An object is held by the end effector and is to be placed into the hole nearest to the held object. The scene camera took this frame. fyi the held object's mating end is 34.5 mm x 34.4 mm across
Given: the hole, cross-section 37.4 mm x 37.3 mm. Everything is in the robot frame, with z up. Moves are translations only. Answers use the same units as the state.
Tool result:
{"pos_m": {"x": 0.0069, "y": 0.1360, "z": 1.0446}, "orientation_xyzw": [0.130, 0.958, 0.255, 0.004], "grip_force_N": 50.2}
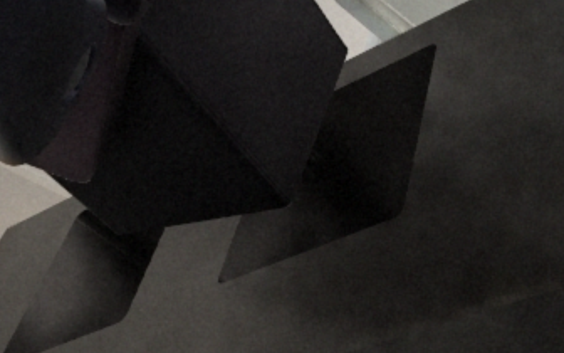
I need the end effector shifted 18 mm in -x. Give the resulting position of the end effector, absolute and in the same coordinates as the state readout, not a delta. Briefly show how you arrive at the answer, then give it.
Now at {"x": 0.0069, "y": 0.1360, "z": 1.0446}
Move by {"x": -0.0180, "y": 0.0000, "z": 0.0000}
x: 0.0069 - 0.0180 = -0.0111
y: 0.1360 + 0.0000 = 0.1360
z: 1.0446 + 0.0000 = 1.0446
Final answer: {"x": -0.0111, "y": 0.1360, "z": 1.0446}
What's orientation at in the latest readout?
[0.130, 0.958, 0.255, 0.004]
